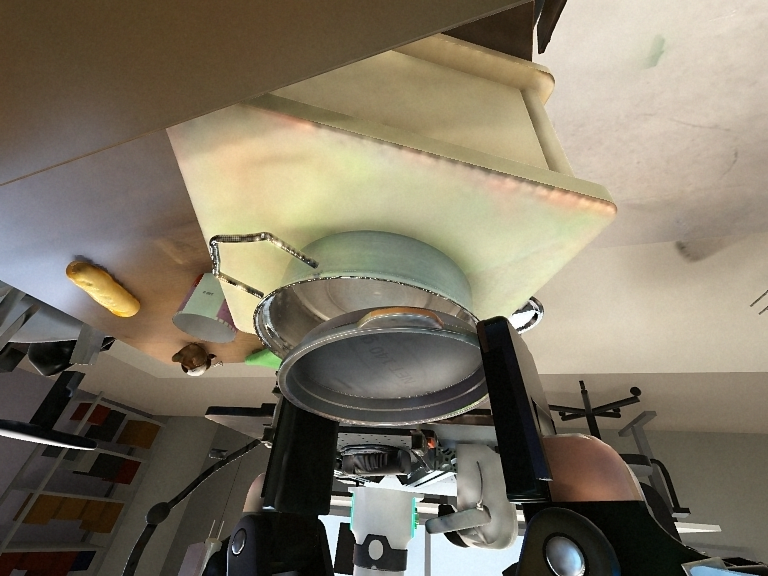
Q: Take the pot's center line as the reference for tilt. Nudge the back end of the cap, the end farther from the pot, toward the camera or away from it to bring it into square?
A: Away from it

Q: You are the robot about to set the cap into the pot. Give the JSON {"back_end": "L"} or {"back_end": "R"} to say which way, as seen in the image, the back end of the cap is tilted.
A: {"back_end": "R"}

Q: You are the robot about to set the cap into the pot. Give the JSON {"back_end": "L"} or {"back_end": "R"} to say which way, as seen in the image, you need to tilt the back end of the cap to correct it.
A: {"back_end": "L"}

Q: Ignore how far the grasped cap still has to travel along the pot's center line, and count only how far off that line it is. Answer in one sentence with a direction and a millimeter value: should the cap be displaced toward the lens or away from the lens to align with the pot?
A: It should be displaced 32.3 mm away from the lens.

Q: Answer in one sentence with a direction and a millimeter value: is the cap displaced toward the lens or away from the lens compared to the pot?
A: It is displaced 32.3 mm toward the lens.

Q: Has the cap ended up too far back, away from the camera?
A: No

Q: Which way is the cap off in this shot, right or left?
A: It's off to the right.

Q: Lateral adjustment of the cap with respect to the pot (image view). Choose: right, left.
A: Left
